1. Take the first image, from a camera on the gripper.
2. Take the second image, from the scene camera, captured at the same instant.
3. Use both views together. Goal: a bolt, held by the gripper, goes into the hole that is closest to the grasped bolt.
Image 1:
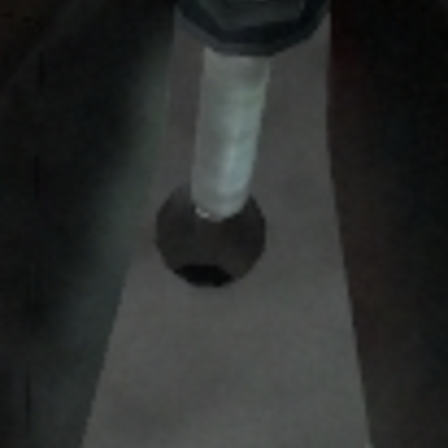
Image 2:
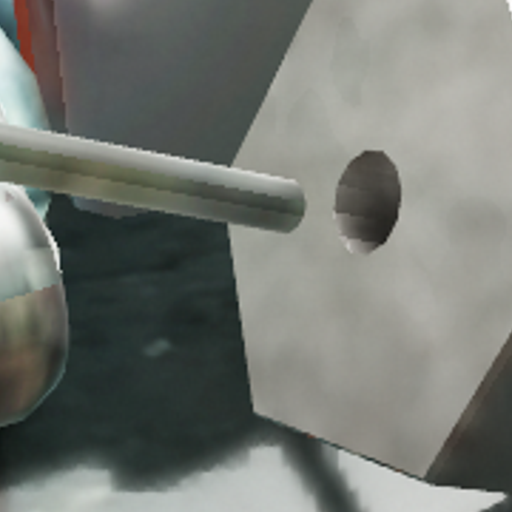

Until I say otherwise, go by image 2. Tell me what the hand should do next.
Shift the bolt 2 mm up in the image. Then slide it straight in.
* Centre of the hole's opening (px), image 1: (210, 232)
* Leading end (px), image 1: (219, 192)
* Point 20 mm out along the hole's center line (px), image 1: (218, 170)
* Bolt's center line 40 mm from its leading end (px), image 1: (239, 40)
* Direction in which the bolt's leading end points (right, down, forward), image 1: [-0.05, 0.23, 0.97]
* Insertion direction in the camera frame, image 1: [-0.06, 0.22, 0.97]
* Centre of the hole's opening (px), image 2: (366, 201)
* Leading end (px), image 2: (293, 208)
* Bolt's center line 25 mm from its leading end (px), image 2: (9, 153)
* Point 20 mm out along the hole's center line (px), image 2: (154, 157)
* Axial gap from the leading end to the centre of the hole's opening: 7 mm
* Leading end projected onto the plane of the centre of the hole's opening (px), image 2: (360, 221)
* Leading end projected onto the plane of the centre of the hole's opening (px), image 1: (216, 211)
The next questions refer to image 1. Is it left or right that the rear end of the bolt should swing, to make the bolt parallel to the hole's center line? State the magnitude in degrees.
0 degrees
